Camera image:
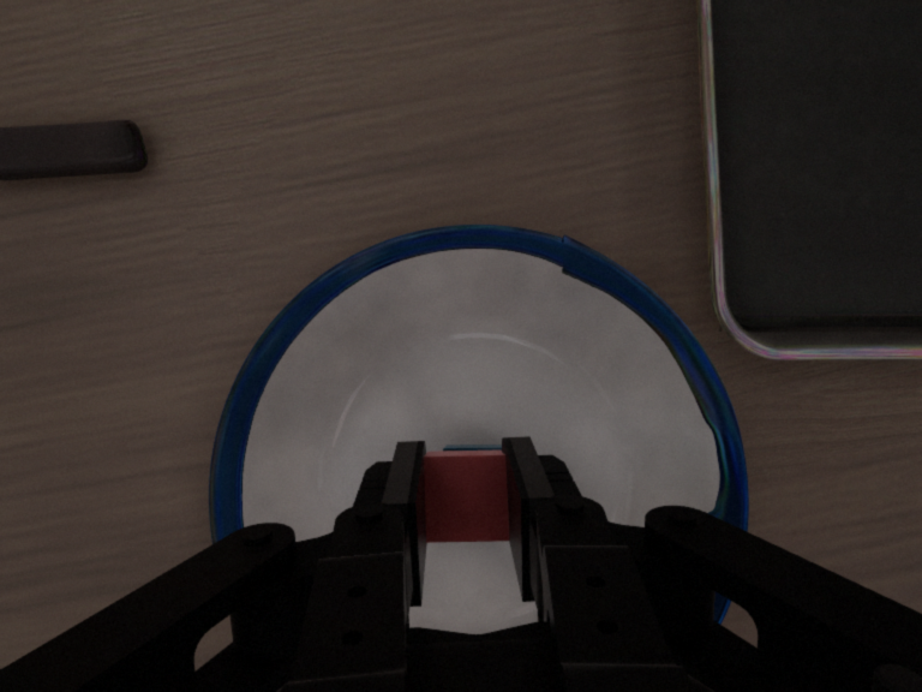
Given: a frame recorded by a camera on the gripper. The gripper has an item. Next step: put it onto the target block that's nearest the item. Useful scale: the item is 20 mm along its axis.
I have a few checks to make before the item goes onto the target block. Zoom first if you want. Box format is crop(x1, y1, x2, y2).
crop(390, 410, 550, 570)
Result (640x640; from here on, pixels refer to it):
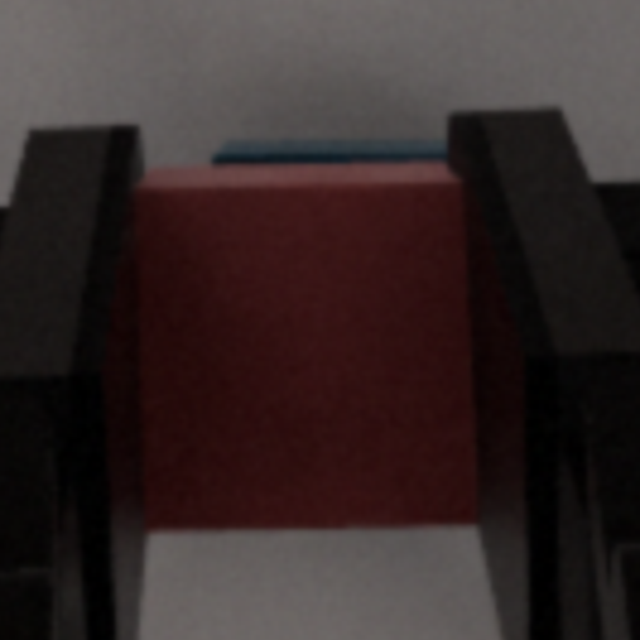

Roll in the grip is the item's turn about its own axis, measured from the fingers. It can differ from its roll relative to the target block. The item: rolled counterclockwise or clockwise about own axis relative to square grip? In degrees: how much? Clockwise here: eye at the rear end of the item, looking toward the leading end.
Clockwise, 1 degree

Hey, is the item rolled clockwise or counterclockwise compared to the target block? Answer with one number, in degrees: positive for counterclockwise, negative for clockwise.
1

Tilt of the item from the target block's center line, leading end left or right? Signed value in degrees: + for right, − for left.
-1

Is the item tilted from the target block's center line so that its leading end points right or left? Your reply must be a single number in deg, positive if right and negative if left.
-1
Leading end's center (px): [301, 314]
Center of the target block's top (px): [354, 298]
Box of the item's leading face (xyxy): [147, 160, 457, 469]
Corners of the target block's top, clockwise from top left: [209, 152], [496, 151], [501, 446], [210, 447]
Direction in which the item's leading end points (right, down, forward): [0.00, 0.11, 0.99]

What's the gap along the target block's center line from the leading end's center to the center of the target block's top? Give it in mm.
Can't tell exactly from nearly end-on: roughly 0 to 15 mm. A side view would settle it.
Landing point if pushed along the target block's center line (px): [302, 297]
